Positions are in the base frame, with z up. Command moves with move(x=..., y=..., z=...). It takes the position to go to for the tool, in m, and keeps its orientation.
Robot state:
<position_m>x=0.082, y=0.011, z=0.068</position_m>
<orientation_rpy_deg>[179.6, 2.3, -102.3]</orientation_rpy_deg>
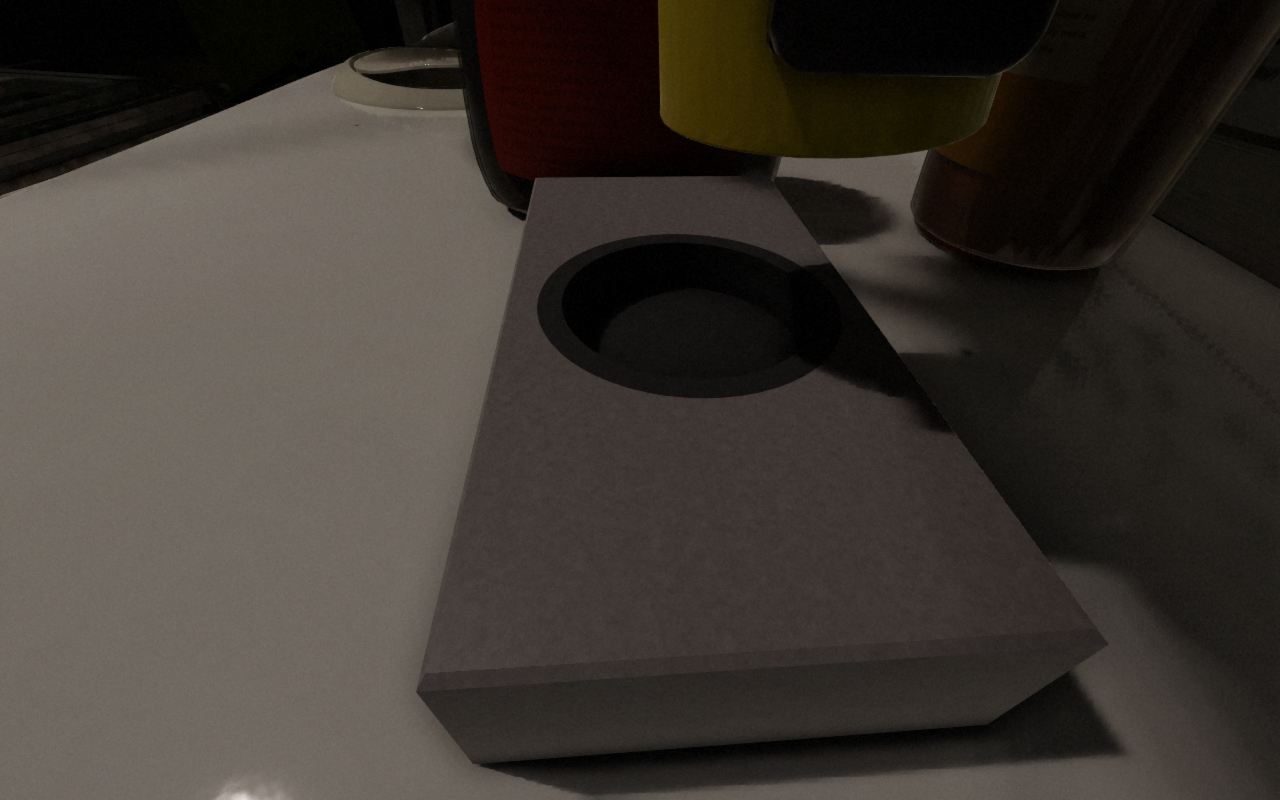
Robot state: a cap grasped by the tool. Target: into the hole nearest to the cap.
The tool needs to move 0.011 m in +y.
move(x=0.082, y=0.022, z=0.068)
